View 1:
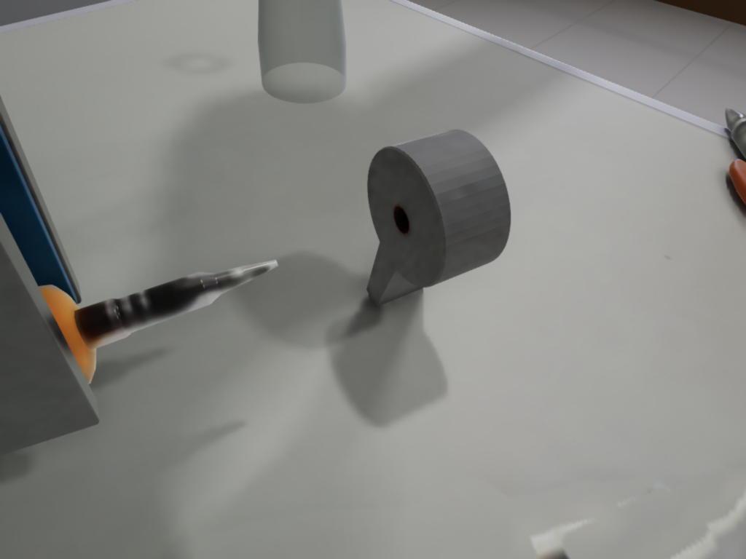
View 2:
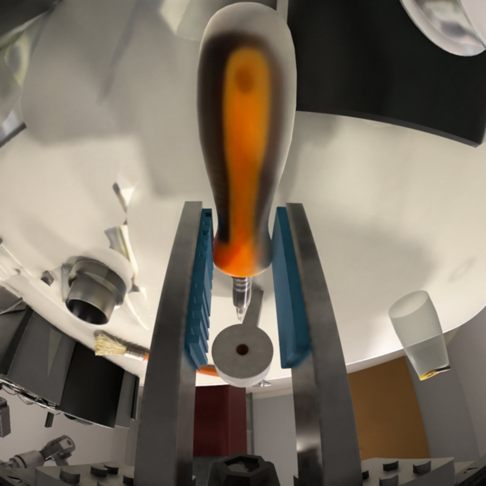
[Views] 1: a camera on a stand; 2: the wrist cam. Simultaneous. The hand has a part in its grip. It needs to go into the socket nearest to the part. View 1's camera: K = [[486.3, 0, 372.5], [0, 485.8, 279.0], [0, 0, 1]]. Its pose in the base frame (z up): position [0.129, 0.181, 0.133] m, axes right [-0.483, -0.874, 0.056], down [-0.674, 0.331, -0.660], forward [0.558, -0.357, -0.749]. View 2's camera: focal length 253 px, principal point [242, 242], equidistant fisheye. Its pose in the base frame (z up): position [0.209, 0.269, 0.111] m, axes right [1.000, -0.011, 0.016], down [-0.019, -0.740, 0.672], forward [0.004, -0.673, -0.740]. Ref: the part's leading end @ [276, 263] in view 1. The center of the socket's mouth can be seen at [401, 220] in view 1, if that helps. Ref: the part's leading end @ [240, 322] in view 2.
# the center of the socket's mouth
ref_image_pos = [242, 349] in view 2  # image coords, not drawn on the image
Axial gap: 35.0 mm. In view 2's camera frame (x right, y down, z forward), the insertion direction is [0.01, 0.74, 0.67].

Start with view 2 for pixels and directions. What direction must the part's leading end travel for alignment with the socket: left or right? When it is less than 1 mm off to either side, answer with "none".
none
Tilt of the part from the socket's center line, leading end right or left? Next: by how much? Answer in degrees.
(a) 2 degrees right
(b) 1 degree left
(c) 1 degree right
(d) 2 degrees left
d
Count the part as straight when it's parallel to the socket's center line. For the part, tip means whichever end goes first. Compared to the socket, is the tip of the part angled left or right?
Left.
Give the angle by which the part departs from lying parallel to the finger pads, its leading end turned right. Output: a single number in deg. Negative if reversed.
+1
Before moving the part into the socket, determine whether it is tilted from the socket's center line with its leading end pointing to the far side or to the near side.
Near side
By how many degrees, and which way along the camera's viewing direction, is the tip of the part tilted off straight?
3° toward the camera
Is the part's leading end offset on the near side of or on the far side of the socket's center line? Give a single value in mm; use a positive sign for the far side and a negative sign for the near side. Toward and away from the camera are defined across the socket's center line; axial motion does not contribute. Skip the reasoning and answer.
0
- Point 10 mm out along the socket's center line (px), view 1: [368, 231]
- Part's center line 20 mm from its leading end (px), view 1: [192, 292]
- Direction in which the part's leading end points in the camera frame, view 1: [0.89, -0.34, 0.30]
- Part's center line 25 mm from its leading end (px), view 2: [241, 290]
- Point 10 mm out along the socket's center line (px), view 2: [242, 342]
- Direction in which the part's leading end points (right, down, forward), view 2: [-0.02, 0.77, 0.64]
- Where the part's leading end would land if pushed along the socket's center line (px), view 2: [241, 349]
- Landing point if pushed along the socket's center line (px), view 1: [402, 220]
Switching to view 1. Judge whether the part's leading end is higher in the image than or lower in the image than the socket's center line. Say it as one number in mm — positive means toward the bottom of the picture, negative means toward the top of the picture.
0
